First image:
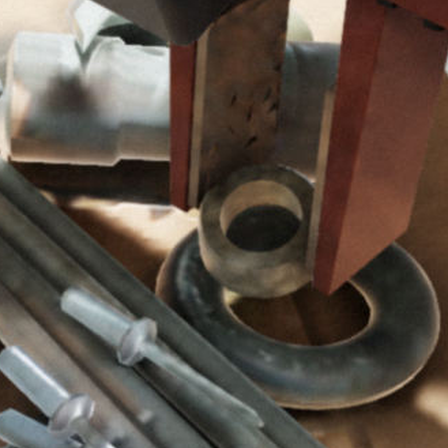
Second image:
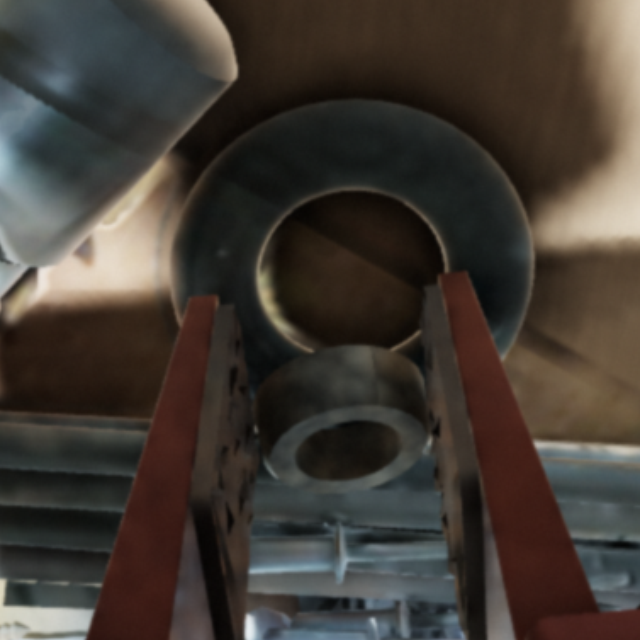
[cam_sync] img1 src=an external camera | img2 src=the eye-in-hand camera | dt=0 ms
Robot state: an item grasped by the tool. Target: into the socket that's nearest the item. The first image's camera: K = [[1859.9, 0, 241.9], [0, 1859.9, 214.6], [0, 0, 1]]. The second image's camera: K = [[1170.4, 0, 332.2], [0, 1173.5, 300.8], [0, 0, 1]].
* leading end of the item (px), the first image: (265, 238)
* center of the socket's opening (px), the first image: (301, 282)
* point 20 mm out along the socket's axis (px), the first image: (317, 195)
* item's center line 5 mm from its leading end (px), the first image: (262, 225)
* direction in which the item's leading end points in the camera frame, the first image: [0.10, 0.48, 0.87]
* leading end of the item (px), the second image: (338, 398)
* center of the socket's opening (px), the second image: (353, 291)
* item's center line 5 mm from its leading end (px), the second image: (344, 430)
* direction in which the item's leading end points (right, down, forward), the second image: [-0.15, -0.76, 0.63]
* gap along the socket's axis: 13.4 mm
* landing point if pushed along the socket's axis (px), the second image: (335, 351)
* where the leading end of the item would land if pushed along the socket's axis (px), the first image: (255, 296)
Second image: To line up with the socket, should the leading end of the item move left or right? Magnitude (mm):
3.4 mm right
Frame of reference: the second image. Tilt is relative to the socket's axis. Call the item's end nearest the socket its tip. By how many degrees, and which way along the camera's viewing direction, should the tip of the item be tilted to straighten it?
26° away from the camera
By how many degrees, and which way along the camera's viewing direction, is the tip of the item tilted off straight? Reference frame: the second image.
26° toward the camera
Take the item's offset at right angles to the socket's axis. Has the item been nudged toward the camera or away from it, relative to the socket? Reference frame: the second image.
Away from it
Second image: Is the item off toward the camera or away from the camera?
away from the camera
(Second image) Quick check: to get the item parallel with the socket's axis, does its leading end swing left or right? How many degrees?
5 degrees right
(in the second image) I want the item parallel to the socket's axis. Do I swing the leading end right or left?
right
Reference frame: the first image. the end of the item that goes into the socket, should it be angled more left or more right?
left
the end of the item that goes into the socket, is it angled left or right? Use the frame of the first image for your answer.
right
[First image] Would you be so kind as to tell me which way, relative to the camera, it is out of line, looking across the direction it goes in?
Toward the camera
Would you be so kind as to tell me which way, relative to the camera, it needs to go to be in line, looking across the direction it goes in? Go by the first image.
Away from the camera
